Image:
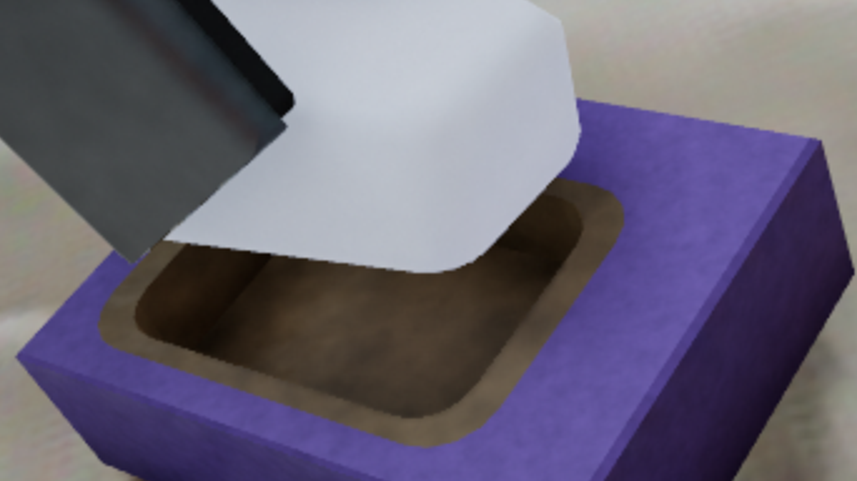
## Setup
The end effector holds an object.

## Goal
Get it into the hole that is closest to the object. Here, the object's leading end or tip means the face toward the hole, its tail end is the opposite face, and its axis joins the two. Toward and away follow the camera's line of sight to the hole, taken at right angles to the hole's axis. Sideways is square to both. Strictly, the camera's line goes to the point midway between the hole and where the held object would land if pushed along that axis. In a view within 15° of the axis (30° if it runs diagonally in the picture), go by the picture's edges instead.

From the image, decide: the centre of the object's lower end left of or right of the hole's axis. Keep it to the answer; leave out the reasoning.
Right
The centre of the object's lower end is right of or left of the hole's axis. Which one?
Right
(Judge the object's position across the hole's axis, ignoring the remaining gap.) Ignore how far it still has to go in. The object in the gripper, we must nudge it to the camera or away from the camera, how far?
To the camera, 2 mm.
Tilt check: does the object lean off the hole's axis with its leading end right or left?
Left
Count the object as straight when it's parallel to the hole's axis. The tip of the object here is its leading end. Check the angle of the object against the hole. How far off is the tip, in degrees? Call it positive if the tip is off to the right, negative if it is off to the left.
-12.6°
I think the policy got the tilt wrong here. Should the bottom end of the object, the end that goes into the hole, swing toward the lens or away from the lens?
away
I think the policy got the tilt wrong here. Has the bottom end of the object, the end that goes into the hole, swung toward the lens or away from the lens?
toward
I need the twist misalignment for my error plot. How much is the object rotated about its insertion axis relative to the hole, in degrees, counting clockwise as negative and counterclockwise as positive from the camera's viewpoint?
8.6°
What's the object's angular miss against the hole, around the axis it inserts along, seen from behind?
8.6 degrees counterclockwise
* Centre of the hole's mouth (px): (351, 267)
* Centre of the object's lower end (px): (348, 194)
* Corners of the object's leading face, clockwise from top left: (100, 241), (258, 119), (594, 148), (463, 289)
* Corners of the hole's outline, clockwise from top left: (280, 138), (604, 206), (442, 431), (113, 325)
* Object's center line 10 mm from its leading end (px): (323, 95)
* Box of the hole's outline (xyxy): [113, 138, 604, 431]
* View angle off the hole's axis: 51.2°
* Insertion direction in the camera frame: [0.28, 0.68, 0.68]
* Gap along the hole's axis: 6 mm
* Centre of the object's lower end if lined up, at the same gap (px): (327, 223)
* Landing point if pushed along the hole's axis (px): (372, 238)
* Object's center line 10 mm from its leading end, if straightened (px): (304, 113)
